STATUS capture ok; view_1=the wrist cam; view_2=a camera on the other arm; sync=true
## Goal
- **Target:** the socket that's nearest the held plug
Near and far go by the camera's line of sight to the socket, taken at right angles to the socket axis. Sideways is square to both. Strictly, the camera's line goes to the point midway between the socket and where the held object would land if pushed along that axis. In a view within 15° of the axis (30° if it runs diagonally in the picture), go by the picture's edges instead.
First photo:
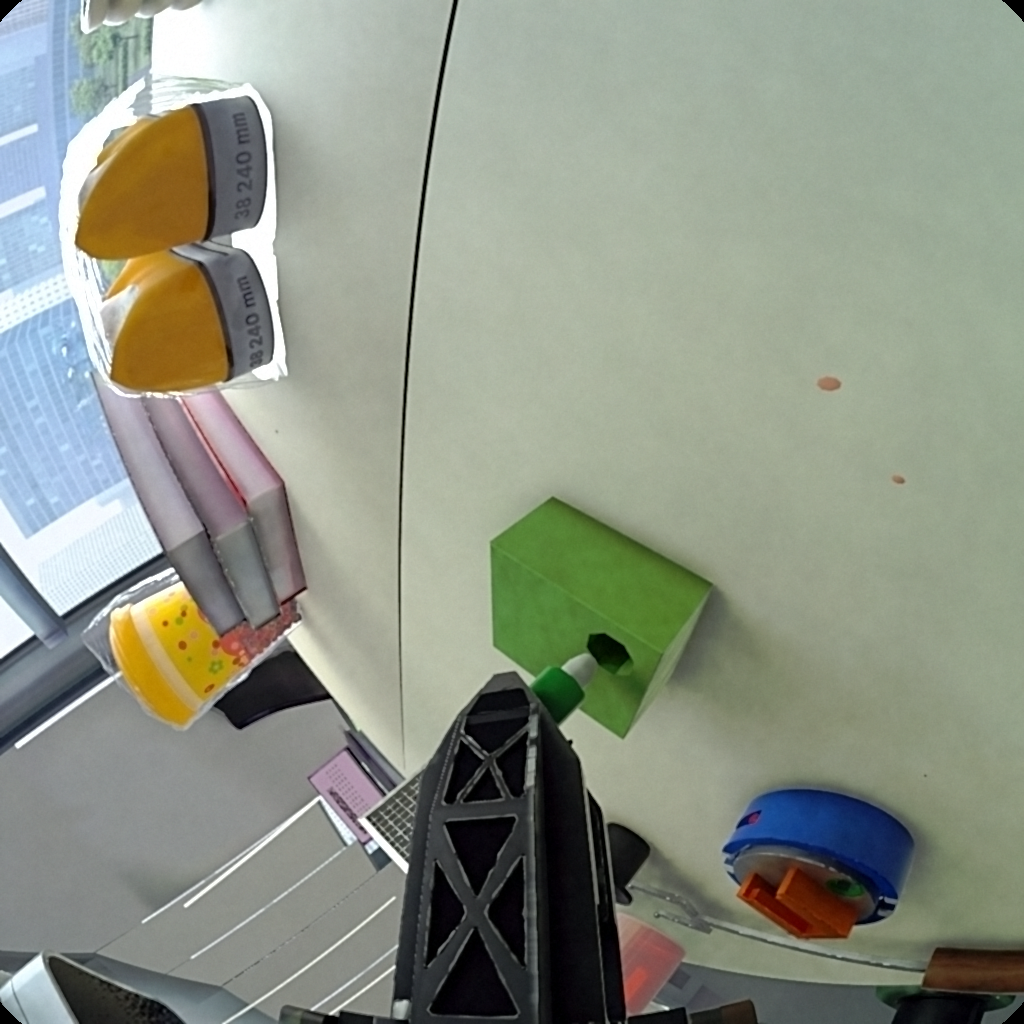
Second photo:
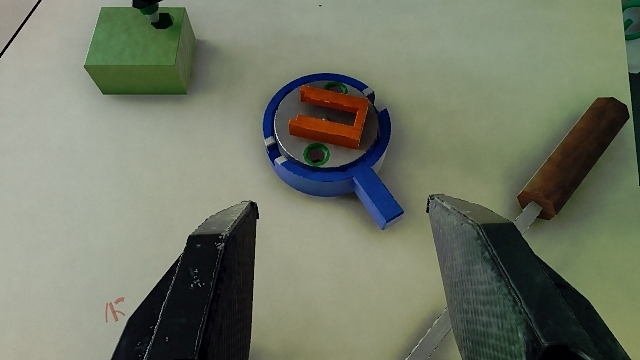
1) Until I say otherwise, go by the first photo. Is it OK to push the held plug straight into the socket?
Not yet. Shift the held plug 0.25 cm right and 0.29 cm to the near side. Then slide it straight in.
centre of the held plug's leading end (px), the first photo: (590,660)
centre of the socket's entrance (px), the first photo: (609,654)
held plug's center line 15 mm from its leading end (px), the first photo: (549,701)
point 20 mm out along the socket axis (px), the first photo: (557,711)
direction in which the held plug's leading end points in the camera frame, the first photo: [0.70, -0.47, 0.54]
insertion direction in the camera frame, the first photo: [0.67, -0.47, 0.58]
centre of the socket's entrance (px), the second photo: (162,20)
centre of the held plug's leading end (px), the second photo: (155,19)
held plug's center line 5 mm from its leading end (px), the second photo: (151,13)
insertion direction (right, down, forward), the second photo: [-0.01, 0.44, 0.90]
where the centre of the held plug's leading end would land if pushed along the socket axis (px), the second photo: (156,23)
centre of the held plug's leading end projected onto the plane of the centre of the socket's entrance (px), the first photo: (597,652)
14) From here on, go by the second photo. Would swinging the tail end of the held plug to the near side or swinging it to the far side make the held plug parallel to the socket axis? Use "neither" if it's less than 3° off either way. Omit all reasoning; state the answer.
neither
